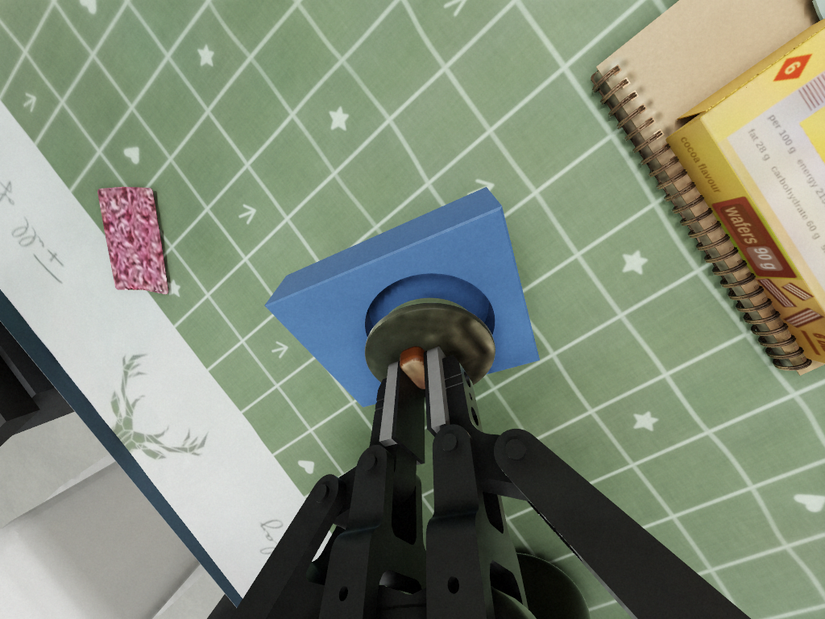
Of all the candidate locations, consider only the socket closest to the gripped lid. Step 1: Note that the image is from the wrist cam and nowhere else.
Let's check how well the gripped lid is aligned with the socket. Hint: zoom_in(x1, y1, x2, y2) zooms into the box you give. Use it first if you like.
zoom_in(350, 190, 610, 450)
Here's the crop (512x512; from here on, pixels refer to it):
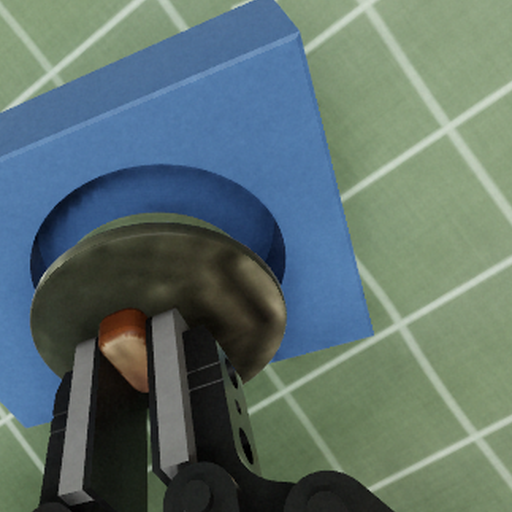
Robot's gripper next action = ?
Move the gripped lid 4.1 mm toward the camera. Then guide it straight in.
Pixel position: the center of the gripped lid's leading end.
(155,291)
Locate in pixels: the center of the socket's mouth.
(157,275)
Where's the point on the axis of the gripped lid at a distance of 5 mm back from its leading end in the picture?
(156,305)
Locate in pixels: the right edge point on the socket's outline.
(285,268)
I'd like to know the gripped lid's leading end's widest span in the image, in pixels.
196
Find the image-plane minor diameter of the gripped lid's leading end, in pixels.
143
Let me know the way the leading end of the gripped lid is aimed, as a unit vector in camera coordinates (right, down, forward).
[0.02, -0.61, 0.79]
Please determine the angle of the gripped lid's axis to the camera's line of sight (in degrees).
44
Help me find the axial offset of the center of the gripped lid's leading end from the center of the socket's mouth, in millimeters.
1.4
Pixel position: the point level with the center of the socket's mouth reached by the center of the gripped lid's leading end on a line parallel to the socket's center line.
(155,287)
